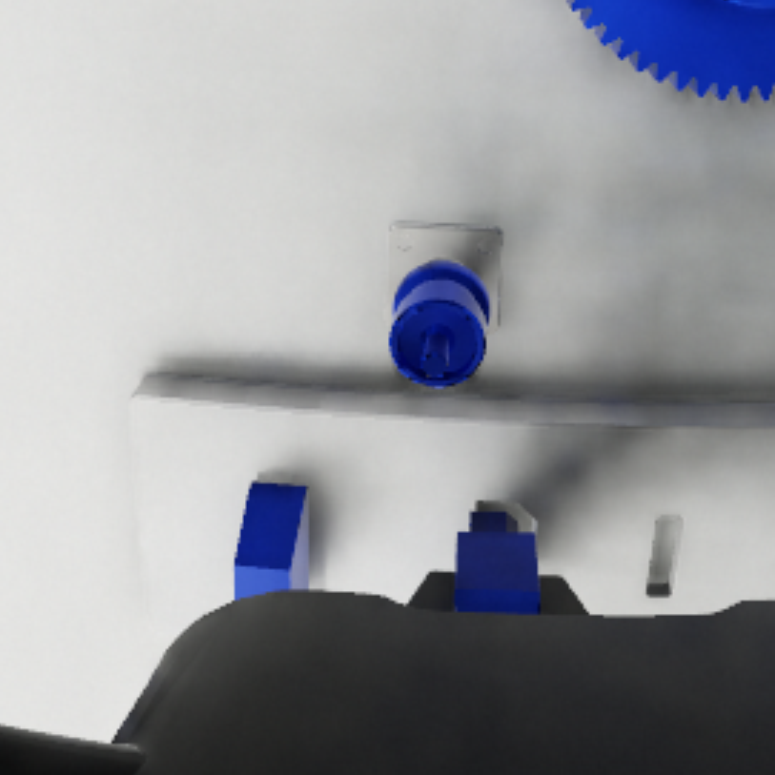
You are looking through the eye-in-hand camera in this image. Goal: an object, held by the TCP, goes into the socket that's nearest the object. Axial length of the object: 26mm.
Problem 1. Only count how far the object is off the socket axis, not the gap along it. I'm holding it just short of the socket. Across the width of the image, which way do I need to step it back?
To the right.
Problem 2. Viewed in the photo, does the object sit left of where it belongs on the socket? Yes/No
Yes
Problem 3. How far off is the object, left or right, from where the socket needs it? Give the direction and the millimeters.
1.9 mm left
